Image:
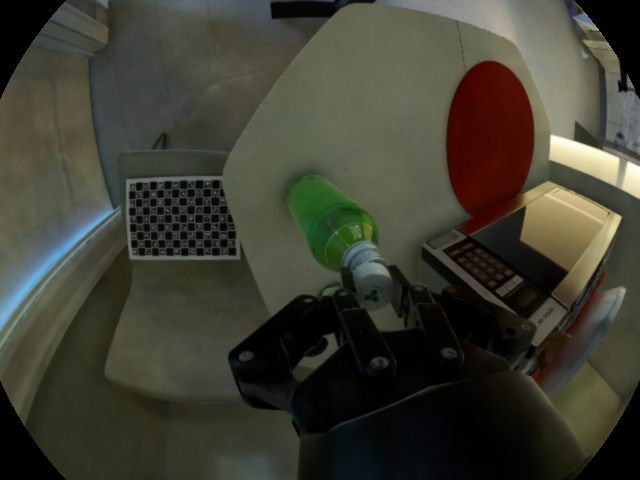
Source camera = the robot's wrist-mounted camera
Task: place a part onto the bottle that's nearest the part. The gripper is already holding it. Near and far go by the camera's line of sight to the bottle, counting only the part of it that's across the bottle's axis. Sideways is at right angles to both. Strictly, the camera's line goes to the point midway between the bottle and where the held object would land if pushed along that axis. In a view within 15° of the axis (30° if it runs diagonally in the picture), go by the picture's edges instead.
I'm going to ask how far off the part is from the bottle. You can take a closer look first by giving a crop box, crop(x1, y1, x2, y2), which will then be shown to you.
crop(320, 230, 420, 330)
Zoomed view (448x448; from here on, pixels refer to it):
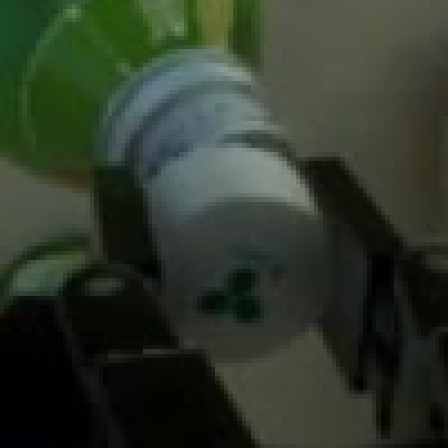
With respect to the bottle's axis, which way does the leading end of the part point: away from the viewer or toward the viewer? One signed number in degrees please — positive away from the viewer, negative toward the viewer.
+16
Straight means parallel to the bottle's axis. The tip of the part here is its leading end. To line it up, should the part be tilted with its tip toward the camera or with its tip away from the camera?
Tilt it 16° with its tip toward the camera.
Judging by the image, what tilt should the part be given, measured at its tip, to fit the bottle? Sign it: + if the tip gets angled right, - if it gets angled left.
-9°
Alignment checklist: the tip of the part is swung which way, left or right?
right
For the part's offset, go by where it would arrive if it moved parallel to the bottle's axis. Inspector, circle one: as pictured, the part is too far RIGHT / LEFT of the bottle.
Left
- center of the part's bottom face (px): [220, 227]
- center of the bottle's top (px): [235, 196]
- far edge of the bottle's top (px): [266, 237]
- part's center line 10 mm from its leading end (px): [231, 260]
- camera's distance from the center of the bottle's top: 17.6 cm
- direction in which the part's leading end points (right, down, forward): [0.02, -0.34, 0.94]
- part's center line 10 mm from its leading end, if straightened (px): [248, 265]
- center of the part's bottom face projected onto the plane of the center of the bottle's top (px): [208, 210]
